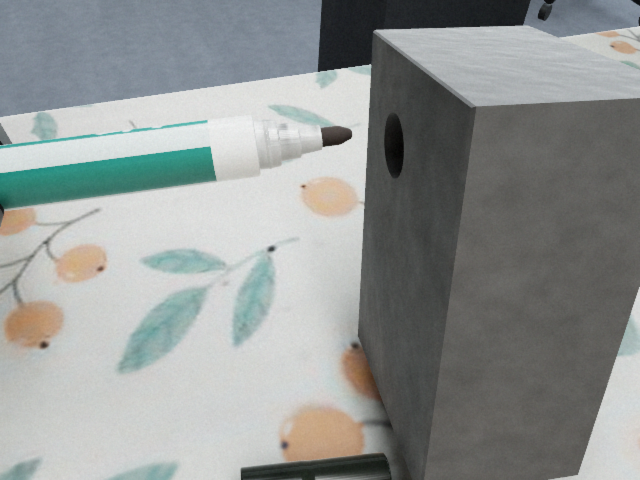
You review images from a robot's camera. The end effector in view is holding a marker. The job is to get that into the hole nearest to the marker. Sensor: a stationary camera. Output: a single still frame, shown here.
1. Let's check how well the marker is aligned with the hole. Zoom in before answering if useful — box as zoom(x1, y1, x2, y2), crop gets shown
zoom(90, 10, 470, 390)
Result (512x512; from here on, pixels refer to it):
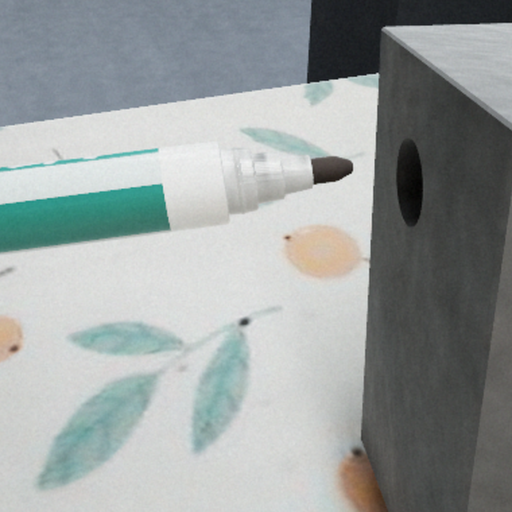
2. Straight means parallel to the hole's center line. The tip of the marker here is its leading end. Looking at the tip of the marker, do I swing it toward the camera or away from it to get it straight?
Away
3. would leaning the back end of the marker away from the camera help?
no
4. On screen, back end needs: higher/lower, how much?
Higher, 4.0°
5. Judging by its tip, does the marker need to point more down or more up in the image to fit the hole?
down
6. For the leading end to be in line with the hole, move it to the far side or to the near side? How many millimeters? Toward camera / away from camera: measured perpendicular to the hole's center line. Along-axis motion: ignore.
0.6 mm to the near side
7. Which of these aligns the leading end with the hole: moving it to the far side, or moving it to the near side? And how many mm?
0.6 mm to the near side
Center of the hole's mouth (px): x=409, y=182
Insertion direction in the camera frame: [0.98, -0.08, 0.16]
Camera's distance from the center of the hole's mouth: 16.6 cm
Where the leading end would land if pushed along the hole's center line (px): x=407, y=163
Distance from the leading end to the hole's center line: 4.0 mm
